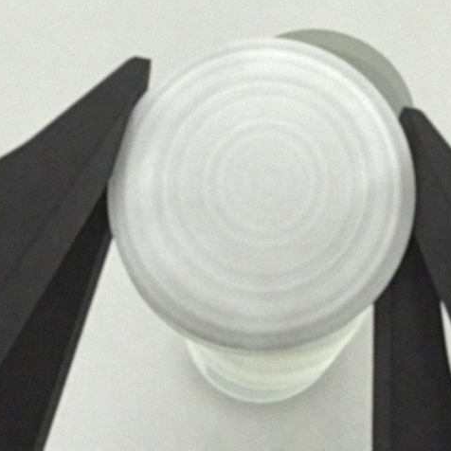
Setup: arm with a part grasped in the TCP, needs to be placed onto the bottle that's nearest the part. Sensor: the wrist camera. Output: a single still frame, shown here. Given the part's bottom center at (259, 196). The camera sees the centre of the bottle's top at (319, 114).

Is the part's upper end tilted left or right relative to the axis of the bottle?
right
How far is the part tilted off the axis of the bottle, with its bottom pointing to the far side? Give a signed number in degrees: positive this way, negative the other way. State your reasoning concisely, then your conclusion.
Bottom at (259, 196)
10 mm back along its center line: (264, 183)
If it were straight, that would be at (263, 172)
The difference has a component of 10.7 px to the near side
At about 7.47 px/mm, that's 10.7 / 7.47 = 1.4 mm
Its upper end leans asin(1.4 / 10) = 8° that way, so its bottom points to the far side
Answer: 8
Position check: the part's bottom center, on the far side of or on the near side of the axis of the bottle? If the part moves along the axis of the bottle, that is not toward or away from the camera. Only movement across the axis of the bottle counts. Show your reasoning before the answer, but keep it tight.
Bottom at (259, 196), bottle at (319, 114)
Gap along the axis ≈ 14.6 mm
Pushed straight on, it lands at (255, 226)
Its miss has a component of 123.1 px to the near side
Scale that way ≈ 5.84 px/mm
Offset = 123.1 / 5.84 = 21.1 mm
Answer: near side
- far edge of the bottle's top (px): (337, 30)
